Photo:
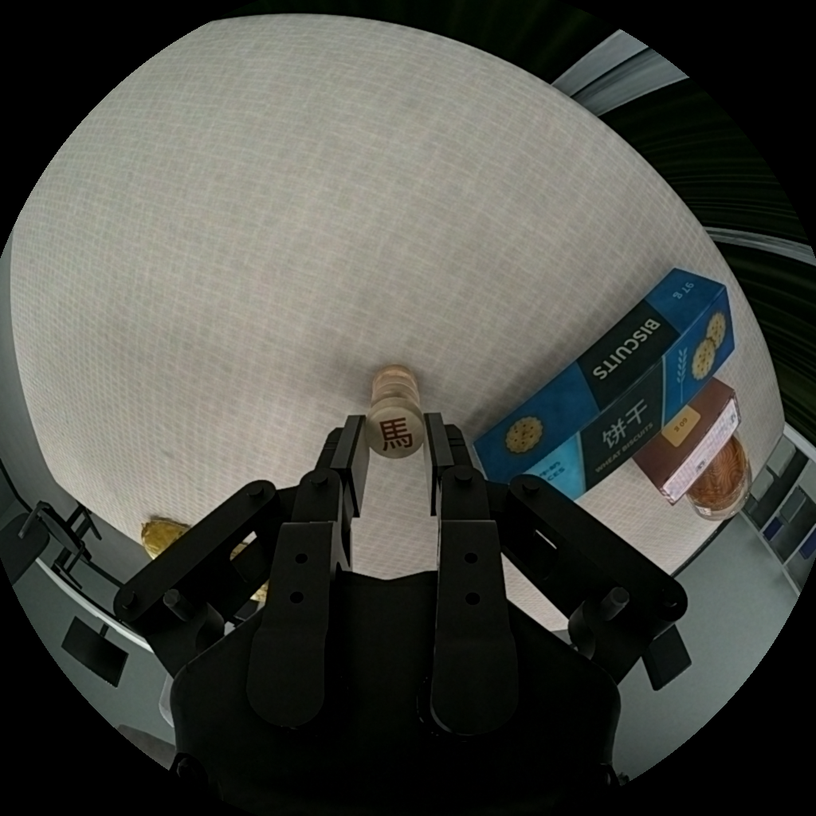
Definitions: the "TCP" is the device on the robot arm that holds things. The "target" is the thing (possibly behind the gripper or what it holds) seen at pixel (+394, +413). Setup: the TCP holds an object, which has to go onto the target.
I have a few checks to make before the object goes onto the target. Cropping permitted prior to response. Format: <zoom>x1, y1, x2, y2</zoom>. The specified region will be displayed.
<zoom>320, 330, 460, 470</zoom>
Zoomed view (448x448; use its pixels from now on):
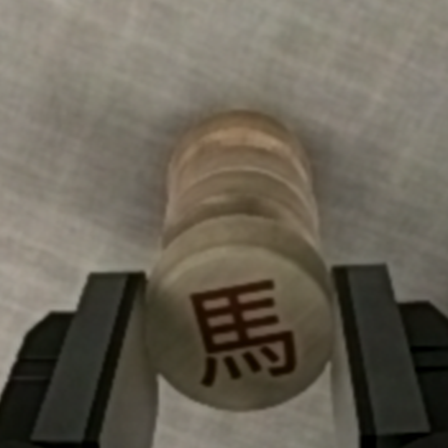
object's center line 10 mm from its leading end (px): (239, 333)
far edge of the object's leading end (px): (239, 371)

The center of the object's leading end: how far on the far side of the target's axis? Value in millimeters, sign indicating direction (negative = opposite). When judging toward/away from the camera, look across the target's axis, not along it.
-5.7

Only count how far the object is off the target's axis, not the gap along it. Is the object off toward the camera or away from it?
toward
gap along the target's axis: 17.6 mm

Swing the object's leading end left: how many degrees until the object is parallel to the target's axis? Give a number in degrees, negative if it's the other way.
0
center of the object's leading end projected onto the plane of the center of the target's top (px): (242, 234)
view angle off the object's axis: 29°
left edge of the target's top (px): (158, 265)
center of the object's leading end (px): (241, 295)
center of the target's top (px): (239, 267)

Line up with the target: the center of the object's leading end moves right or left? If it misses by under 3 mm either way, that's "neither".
neither
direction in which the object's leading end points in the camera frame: [-0.02, -0.44, 0.90]
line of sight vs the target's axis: 30°
